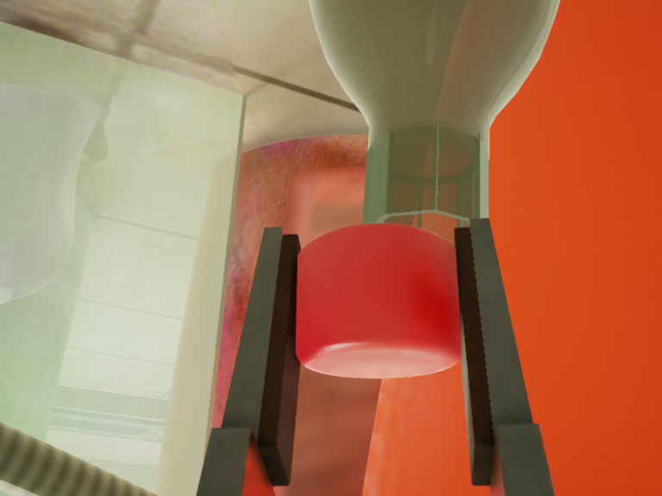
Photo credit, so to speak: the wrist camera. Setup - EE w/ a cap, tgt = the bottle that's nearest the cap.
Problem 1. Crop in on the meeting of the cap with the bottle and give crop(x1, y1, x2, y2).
crop(230, 110, 600, 480)
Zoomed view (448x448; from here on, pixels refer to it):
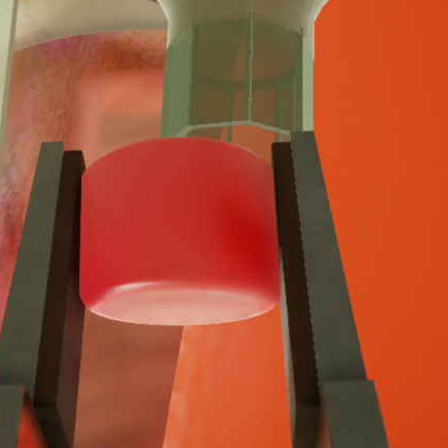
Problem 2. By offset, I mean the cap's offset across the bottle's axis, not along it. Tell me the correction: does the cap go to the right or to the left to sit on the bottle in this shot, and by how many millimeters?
To the right, 9.6 millimeters
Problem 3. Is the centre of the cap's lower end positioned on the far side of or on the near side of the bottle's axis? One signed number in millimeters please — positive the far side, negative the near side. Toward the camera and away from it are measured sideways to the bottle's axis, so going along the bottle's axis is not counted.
-4.9
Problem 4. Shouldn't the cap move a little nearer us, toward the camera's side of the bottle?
No
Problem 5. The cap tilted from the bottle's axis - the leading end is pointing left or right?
Left
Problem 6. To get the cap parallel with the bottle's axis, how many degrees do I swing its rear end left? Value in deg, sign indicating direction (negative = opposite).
4
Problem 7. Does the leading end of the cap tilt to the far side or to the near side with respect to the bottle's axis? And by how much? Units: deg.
0 deg
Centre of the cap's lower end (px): (178, 170)
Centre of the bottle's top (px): (236, 152)
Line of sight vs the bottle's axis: 67 deg
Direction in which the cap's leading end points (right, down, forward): [0.01, -0.93, 0.37]
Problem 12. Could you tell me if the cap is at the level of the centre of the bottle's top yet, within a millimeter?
No
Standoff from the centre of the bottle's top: 5.7 mm
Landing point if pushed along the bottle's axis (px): (179, 138)
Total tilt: 4 deg
